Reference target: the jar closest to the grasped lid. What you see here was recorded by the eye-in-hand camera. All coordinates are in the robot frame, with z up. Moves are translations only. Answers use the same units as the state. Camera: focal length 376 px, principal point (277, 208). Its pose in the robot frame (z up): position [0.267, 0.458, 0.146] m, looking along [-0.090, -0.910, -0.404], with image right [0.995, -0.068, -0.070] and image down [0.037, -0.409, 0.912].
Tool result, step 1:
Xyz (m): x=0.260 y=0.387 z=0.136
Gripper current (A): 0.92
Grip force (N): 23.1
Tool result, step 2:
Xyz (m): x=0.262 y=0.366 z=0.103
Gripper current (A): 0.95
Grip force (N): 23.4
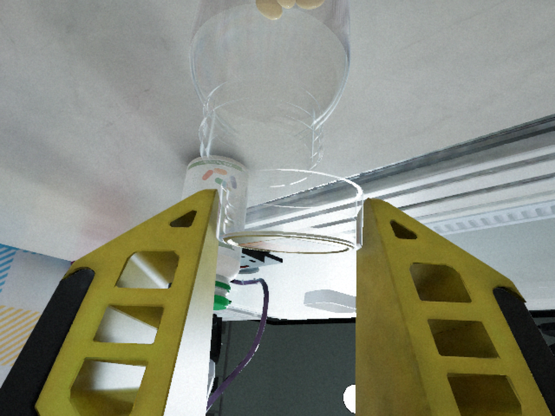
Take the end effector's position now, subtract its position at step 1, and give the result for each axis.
x=0.002 y=-0.021 z=-0.033

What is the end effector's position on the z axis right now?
0.103

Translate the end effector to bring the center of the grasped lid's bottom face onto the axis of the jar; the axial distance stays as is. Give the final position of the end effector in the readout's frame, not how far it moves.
x=0.253 y=0.369 z=0.103
